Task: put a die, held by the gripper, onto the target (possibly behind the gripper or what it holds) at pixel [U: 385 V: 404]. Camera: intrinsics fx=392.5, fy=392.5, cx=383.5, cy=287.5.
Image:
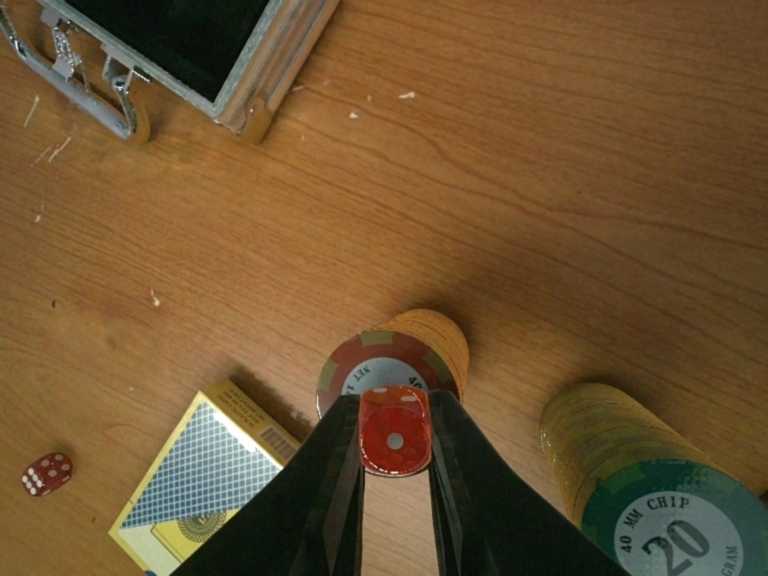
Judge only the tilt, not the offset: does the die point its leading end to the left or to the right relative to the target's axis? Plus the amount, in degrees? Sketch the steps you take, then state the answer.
Leading end at (394, 414)
10 mm back along its center line: (394, 430)
If it were straight, that would be at (385, 428)
The difference has a component of 9.4 px to the right
At about 4.18 px/mm, that's 9.4 / 4.18 = 2.2 mm
Its back end leans asin(2.2 / 10) = 13° that way, so its leading end points to the left
Final answer: left, 13 degrees

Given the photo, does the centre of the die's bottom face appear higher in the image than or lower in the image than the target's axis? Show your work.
Leading end at (394, 414), target at (385, 404)
Gap along the axis ≈ 2.1 mm
Pushed straight on, it lands at (396, 411)
Its miss has a component of 6.7 px toward the bottom of the picture
Scale that way ≈ 3.74 px/mm
Offset = 6.7 / 3.74 = 1.8 mm
Final answer: lower

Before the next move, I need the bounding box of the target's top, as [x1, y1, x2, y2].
[316, 330, 460, 478]

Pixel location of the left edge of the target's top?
(315, 398)

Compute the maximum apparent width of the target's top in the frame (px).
153 px

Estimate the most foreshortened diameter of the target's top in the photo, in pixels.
140 px

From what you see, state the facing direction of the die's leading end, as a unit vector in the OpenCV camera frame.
[0.02, -0.05, 1.00]

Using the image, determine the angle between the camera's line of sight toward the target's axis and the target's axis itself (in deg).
23 degrees

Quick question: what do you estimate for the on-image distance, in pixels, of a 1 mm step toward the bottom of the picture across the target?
3.7

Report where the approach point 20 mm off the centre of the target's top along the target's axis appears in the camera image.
(362, 433)

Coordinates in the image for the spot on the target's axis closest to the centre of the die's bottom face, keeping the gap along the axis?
(383, 406)
